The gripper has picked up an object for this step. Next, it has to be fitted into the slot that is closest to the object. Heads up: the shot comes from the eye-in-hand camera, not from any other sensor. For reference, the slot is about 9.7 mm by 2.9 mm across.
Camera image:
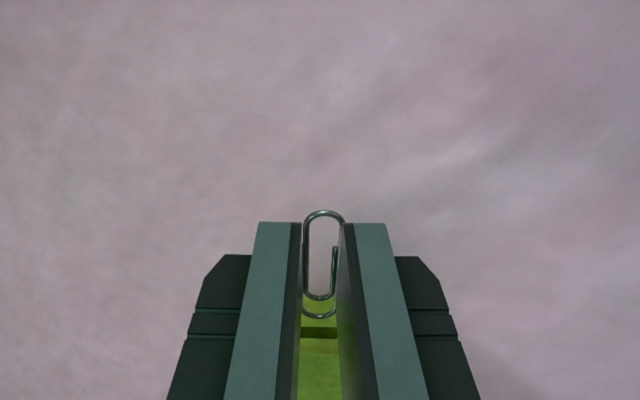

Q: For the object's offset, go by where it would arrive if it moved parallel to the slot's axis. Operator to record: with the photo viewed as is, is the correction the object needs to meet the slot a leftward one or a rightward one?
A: Leftward
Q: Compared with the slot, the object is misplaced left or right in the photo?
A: Right
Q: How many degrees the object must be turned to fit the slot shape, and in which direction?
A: 9° clockwise
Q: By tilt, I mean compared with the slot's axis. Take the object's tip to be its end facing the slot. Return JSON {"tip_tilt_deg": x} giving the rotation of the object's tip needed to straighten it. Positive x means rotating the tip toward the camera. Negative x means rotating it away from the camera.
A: {"tip_tilt_deg": 4}
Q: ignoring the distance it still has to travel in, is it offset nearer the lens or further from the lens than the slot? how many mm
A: nearer the lens, 3.4 mm
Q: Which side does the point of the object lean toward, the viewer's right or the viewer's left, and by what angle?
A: The viewer's left, 12°
